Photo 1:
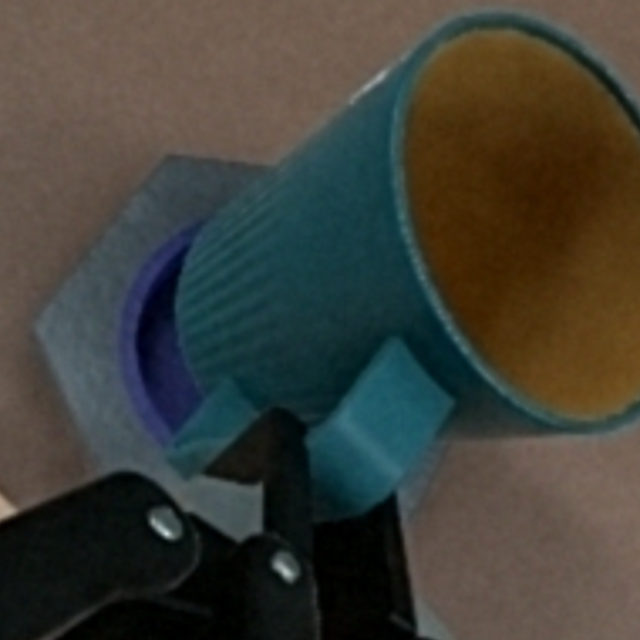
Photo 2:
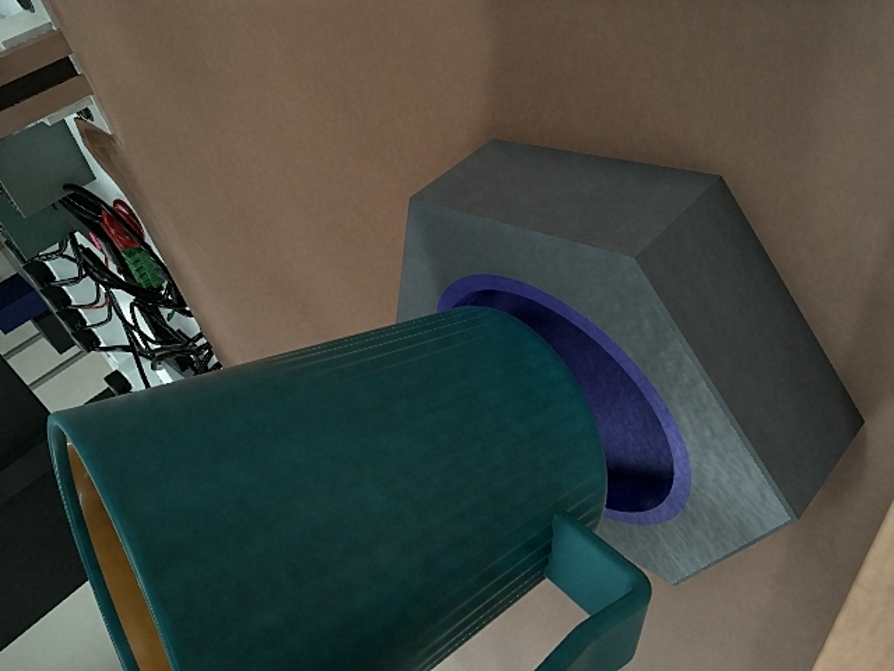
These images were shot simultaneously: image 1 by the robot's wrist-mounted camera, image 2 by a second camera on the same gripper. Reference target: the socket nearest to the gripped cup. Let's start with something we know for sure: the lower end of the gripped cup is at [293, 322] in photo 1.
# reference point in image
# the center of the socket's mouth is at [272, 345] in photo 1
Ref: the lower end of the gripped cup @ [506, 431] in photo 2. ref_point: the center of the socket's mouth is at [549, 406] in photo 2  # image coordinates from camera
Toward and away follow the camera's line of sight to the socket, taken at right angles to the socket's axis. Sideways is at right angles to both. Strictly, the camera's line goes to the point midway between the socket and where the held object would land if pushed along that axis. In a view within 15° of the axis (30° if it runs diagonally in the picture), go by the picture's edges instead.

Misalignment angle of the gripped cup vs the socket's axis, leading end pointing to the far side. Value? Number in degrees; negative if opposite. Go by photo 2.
13

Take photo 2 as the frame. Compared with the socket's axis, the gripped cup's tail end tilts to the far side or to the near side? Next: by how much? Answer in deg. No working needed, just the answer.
Near side, 13°

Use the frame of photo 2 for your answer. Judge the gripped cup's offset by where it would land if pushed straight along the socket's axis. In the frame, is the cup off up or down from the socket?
up

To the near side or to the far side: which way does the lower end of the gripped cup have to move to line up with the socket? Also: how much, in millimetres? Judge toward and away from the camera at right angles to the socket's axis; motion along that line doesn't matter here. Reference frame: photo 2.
0 mm

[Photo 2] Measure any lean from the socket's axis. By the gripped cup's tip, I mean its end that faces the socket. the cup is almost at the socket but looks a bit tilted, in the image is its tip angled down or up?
its tip is angled down.

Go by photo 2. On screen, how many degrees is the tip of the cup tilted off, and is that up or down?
15°, down
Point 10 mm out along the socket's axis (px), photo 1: [279, 332]
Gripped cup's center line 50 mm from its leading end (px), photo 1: [411, 274]
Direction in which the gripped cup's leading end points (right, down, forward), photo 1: [-0.53, 0.16, 0.83]
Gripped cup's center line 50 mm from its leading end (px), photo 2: [342, 512]
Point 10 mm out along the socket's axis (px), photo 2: [525, 429]
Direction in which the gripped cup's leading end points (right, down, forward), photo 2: [0.77, -0.28, 0.56]
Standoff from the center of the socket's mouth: 14 mm
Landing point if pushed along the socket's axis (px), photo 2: [540, 398]
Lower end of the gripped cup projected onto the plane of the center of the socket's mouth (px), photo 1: [282, 340]

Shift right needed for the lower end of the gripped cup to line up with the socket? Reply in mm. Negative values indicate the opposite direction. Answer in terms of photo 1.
-2
